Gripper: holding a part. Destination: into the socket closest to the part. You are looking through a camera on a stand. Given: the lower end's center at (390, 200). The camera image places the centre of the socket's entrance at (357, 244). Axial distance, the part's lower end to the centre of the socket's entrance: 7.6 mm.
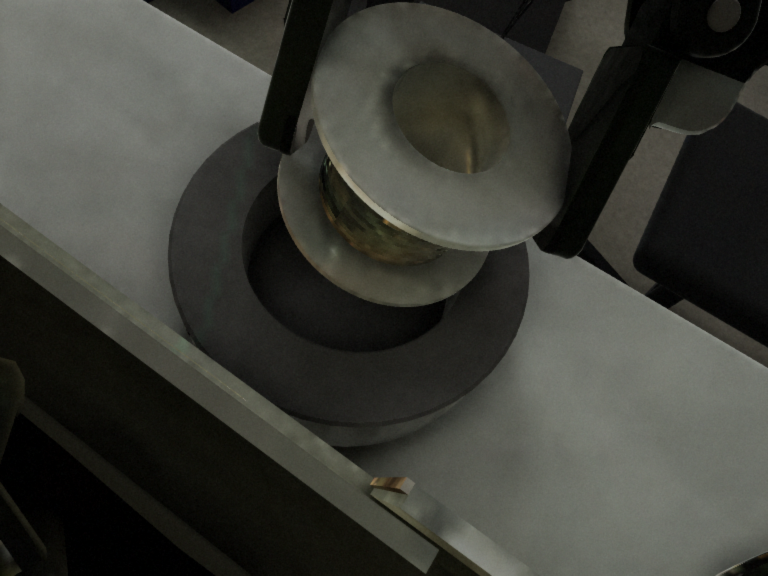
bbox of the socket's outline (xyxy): [242, 152, 466, 351]
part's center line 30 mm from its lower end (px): (450, 119)
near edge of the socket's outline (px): (328, 348)
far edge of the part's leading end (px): (411, 116)
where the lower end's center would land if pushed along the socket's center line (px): (385, 217)
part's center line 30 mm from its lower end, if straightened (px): (417, 107)
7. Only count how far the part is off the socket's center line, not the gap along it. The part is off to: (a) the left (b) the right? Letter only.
b
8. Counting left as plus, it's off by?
-5 mm
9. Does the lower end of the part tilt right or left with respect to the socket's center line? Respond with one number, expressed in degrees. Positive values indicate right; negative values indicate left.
-12
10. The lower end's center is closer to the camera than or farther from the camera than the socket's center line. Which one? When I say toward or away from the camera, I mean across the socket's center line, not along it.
farther
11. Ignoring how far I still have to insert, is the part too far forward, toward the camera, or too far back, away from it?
It's too far back.
